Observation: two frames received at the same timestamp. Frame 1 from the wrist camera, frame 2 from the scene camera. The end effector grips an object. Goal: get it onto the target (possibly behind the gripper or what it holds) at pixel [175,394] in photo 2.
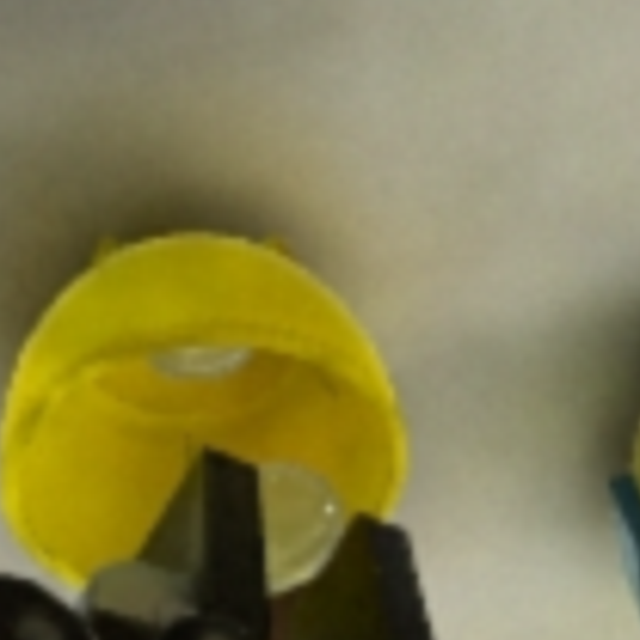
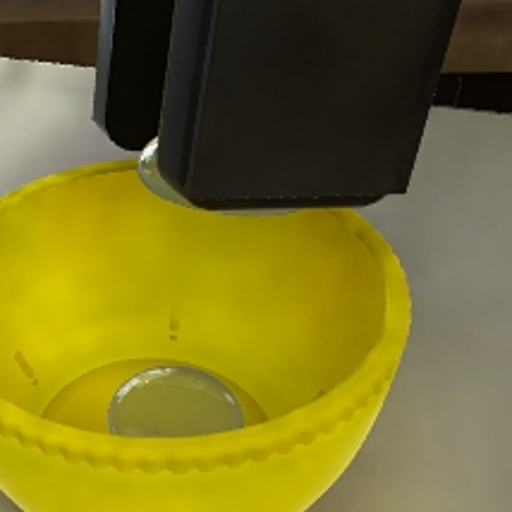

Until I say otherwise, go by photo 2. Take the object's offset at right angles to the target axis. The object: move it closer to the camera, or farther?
Farther
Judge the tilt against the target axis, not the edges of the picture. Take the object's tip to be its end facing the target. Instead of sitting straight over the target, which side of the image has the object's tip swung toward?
Left
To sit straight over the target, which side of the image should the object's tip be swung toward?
Right
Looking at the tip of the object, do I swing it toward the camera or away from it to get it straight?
Away
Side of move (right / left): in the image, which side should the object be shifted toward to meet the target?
Left
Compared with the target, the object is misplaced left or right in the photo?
Right
